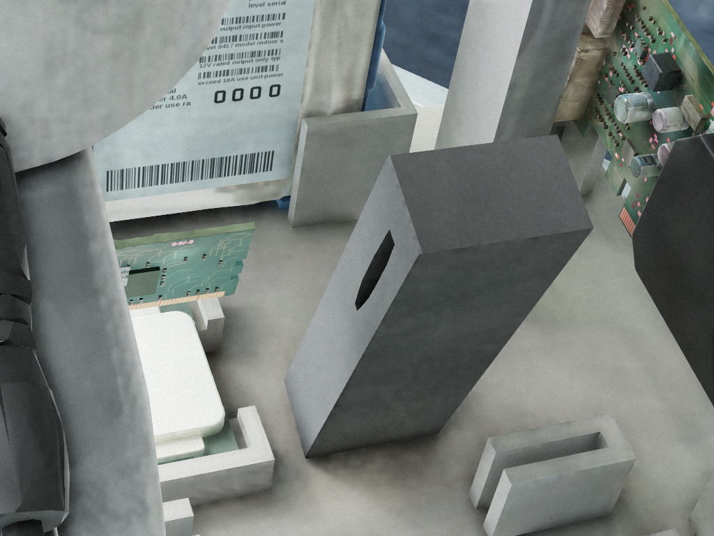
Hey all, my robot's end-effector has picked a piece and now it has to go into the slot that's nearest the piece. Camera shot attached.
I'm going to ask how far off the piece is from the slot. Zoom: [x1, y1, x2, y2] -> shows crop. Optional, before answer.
[120, 110, 460, 450]
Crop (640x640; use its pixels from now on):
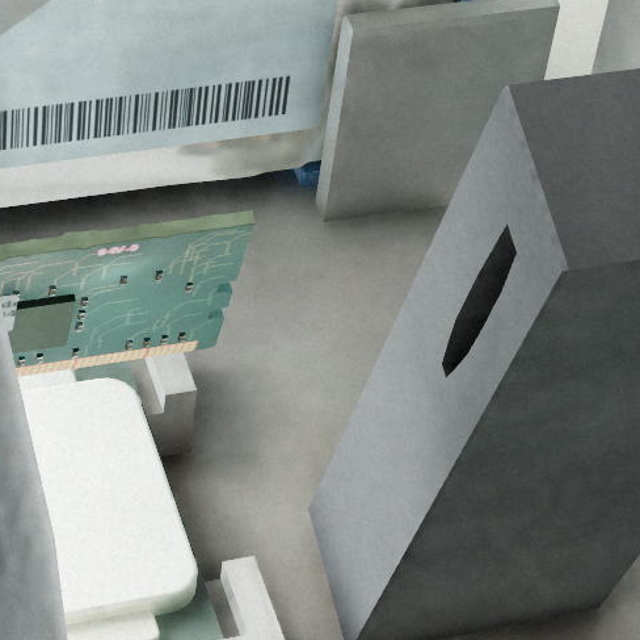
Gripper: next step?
Move the piece 7 mm toward the bottom of the picture and 13 mm toward the viewer. Then push it straight in.
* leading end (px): (233, 282)
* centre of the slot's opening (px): (476, 308)
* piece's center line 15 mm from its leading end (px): (104, 300)
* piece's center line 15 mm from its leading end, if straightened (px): (104, 301)
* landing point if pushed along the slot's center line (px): (432, 253)
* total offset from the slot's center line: 14 mm
